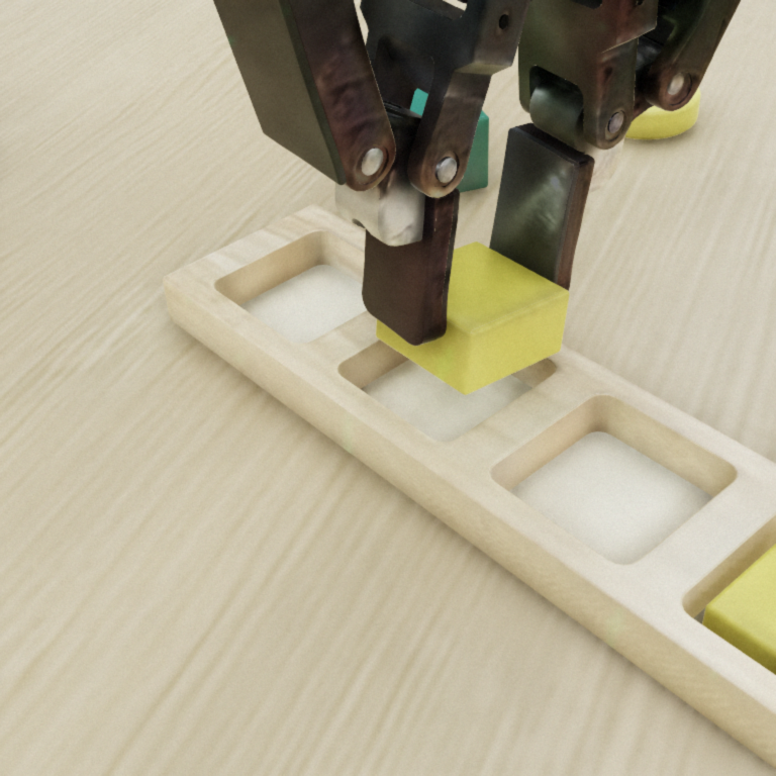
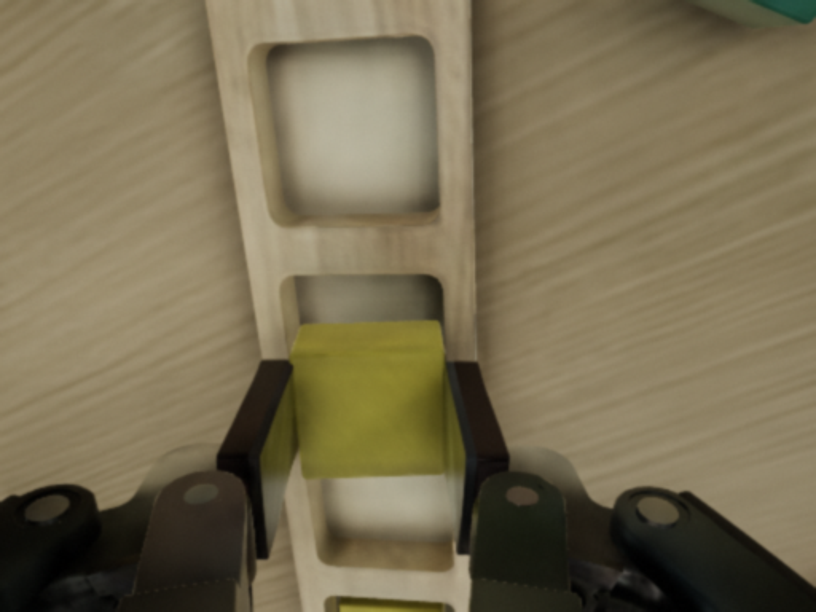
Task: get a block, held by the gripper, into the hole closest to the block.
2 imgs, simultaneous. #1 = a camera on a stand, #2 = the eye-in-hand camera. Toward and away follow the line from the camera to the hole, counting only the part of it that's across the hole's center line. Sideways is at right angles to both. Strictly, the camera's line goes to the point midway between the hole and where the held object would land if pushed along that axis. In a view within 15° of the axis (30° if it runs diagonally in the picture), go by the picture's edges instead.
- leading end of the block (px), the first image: (467,345)
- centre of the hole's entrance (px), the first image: (446,367)
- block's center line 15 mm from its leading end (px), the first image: (473,289)
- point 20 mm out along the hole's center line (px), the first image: (445,299)
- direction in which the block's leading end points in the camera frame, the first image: [-0.06, 0.83, 0.56]
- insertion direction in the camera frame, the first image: [0.04, 0.77, 0.64]
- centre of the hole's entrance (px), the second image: (365,350)
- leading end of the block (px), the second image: (373,381)
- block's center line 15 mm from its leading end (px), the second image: (370,414)
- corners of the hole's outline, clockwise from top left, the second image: (277,275), (443,274), (448,420), (296,417)
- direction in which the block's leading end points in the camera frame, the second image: [-0.02, -0.36, 0.93]
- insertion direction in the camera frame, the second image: [0.12, -0.38, 0.92]
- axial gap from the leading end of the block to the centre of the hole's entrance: 0.0075 m
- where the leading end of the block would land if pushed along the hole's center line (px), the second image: (378,366)
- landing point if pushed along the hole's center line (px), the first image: (467,370)

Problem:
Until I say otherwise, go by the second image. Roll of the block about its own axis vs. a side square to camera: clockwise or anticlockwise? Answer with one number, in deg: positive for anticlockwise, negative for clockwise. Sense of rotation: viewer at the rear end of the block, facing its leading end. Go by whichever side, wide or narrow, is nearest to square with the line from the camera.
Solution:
7

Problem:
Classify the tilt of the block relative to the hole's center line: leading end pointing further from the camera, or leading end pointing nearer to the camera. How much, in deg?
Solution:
further, 4°

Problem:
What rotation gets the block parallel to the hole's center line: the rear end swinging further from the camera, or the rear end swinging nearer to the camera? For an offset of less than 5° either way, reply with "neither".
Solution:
neither

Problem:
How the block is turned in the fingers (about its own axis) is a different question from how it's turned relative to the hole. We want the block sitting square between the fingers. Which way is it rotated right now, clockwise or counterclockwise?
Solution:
Right now it's rotated counterclockwise, by 3°.

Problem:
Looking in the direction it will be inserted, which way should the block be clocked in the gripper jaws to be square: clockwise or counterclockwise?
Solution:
Clockwise

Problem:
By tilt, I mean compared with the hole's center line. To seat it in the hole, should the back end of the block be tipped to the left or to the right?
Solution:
left

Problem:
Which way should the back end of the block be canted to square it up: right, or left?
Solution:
It should be canted left.

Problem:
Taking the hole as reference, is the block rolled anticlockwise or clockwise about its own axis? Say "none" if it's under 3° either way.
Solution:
none

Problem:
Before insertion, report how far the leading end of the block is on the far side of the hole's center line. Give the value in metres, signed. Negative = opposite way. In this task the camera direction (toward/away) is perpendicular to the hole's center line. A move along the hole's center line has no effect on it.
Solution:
0.0028

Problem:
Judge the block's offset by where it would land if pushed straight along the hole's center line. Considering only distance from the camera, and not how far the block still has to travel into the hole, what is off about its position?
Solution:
It is too far from the camera
